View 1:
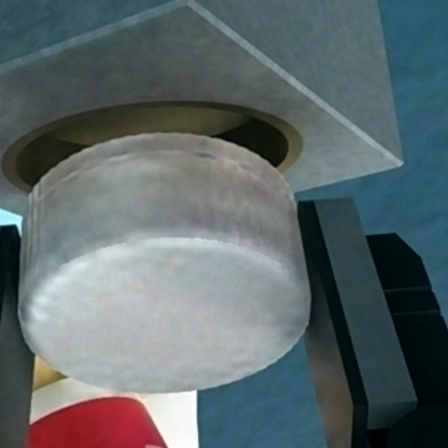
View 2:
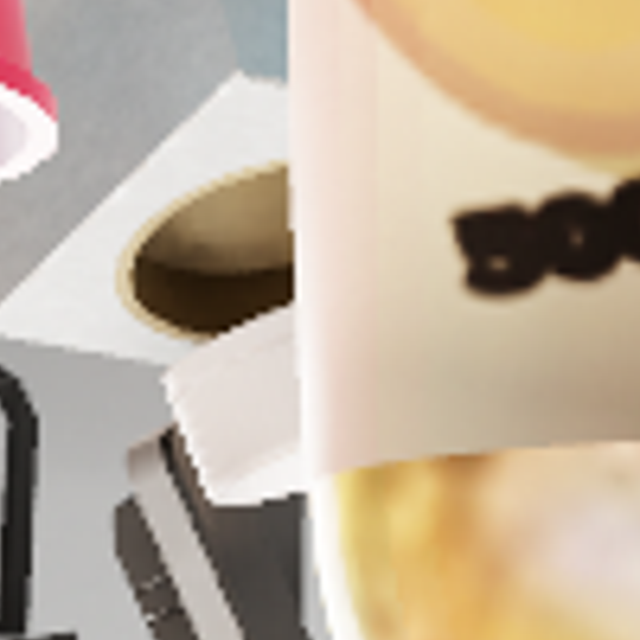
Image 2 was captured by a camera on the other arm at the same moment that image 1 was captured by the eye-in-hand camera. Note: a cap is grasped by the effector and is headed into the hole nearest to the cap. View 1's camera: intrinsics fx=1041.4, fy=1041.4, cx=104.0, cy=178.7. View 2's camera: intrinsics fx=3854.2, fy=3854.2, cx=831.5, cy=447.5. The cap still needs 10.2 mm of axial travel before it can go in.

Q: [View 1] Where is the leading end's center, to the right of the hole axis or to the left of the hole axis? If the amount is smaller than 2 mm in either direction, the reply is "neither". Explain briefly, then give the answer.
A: Leading end at (158, 224), hole at (151, 162)
Gap along the axis ≈ 10.2 mm
Pushed straight in, it lands at (153, 156)
Its miss has a component of 2.3 px right
Scale that way ≈ 6.86 px/mm
Offset = 2.3 / 6.86 = 0.3 mm
So: neither
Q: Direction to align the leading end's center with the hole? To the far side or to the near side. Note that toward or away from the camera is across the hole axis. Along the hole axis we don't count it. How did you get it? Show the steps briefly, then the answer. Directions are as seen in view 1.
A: View 1: leading end at (158, 224), hole at (151, 162)
View 2: leading end at (308, 327), hole at (285, 252)
Let g be the gap along the axis, d the offset away from view 1's camera, and s the offset to the right in view 1
s ≈ 0.3 mm
In view 1 it looks 8.8 mm out along the axis: 0.94 g + 0.35 d = 8.8
In view 2 it looks 9.9 mm out along the axis: 0.86 g - 0.49 d + 0.15 s = 9.9
Solving: g = 10.2 mm, d = -2.2 mm
So: far side
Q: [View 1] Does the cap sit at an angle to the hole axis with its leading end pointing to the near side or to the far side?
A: far side
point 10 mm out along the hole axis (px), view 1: (156, 227)
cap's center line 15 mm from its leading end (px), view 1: (164, 313)
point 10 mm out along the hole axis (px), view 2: (302, 318)
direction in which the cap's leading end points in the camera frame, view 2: [-0.36, -0.93, 0.10]
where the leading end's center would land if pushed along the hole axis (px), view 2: (290, 260)
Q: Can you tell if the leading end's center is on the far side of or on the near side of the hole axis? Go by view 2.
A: far side
